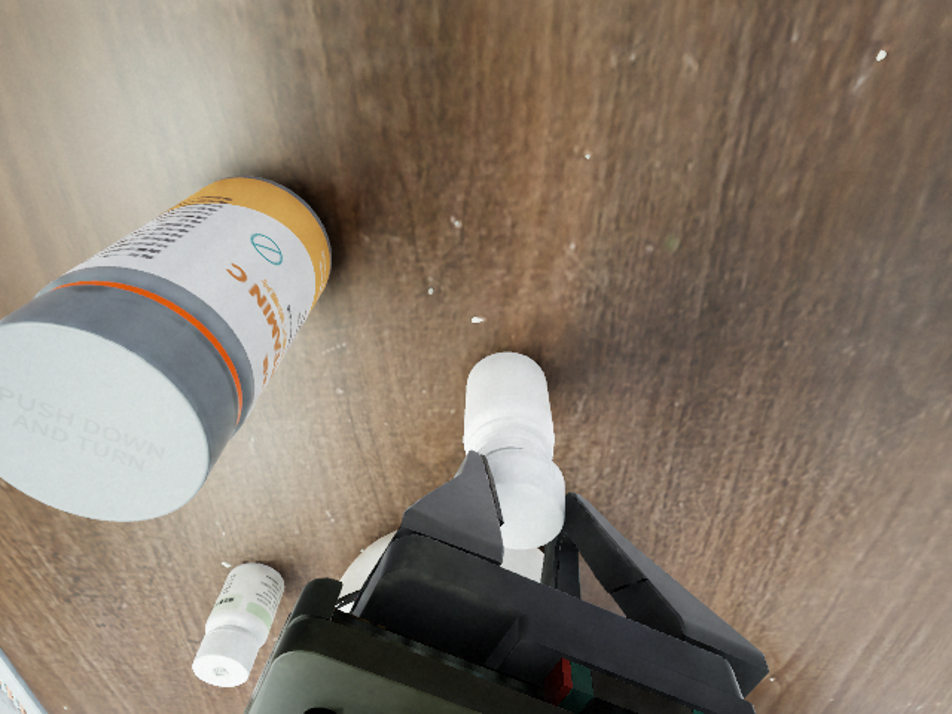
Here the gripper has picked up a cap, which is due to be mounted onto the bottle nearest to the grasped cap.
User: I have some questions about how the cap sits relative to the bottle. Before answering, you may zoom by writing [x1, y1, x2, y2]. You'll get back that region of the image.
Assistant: [440, 400, 600, 560]
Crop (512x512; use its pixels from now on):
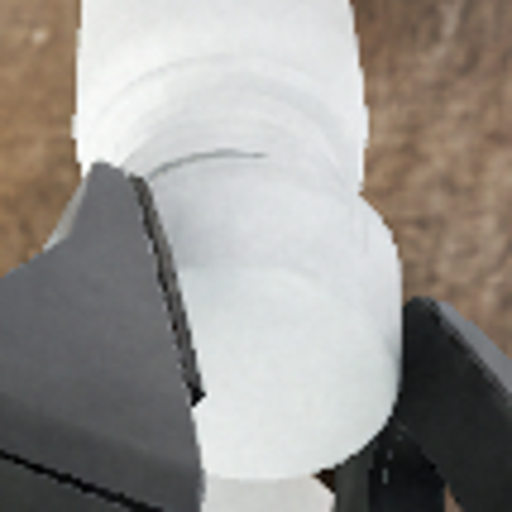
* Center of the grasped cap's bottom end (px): [252, 267]
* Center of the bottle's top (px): [225, 244]
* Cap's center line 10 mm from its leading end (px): [246, 340]
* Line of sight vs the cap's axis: 44°
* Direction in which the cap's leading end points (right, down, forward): [0.12, -0.52, 0.85]
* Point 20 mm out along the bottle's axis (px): [231, 391]
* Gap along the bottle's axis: 4 mm
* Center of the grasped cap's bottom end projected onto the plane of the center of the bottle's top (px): [250, 242]
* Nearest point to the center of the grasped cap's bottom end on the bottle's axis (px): [226, 268]
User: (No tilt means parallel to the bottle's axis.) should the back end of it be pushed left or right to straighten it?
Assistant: right
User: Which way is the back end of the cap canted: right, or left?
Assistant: It's canted left.
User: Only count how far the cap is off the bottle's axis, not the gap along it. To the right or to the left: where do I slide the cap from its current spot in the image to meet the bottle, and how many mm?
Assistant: To the left, 3 mm
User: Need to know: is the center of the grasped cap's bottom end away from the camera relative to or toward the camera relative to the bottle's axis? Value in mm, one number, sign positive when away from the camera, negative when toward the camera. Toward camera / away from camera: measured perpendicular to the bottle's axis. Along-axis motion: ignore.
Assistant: 0
